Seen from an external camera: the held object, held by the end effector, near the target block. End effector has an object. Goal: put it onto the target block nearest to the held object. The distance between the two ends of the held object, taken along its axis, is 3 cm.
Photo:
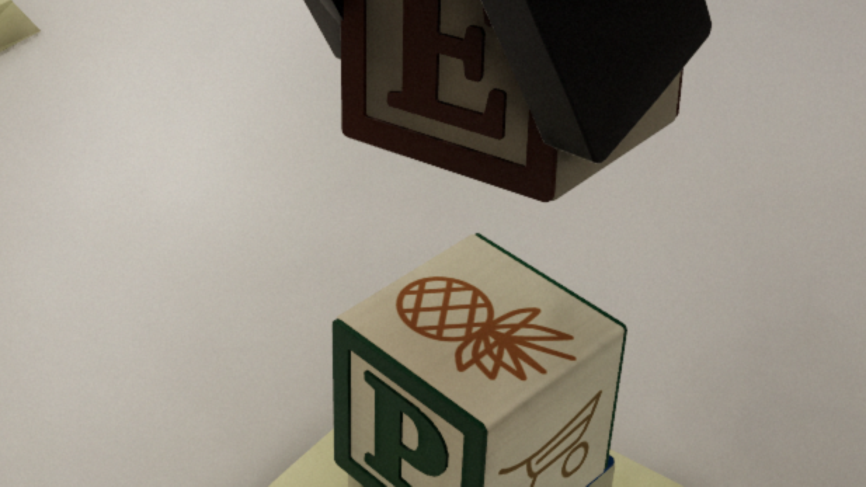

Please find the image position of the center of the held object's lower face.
(511, 128)

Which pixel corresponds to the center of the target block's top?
(479, 321)

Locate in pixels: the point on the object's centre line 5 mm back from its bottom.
(513, 90)

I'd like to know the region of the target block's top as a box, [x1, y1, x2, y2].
[329, 228, 630, 431]

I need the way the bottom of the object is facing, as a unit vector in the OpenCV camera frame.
[0.01, 0.90, 0.44]

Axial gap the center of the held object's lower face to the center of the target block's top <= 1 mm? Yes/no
no

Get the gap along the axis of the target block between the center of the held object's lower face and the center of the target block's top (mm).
37.4 mm

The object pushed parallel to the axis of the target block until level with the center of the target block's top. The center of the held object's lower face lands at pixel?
(494, 355)

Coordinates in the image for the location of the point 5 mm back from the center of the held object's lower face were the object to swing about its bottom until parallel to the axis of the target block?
(514, 93)

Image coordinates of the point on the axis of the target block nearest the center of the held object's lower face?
(493, 97)

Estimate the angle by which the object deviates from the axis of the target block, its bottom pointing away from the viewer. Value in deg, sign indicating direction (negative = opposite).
-10

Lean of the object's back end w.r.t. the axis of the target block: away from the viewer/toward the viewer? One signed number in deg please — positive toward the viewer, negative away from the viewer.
-10

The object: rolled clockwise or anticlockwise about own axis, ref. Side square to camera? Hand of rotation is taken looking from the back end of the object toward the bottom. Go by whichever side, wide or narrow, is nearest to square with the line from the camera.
clockwise

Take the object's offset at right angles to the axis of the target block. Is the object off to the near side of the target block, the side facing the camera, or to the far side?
near

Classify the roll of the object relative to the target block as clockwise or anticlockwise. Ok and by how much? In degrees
anticlockwise, 9°

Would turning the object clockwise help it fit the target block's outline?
Yes.

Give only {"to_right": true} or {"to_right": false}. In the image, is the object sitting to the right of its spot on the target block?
{"to_right": true}

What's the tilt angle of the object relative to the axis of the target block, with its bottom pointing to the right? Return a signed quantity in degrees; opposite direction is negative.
1
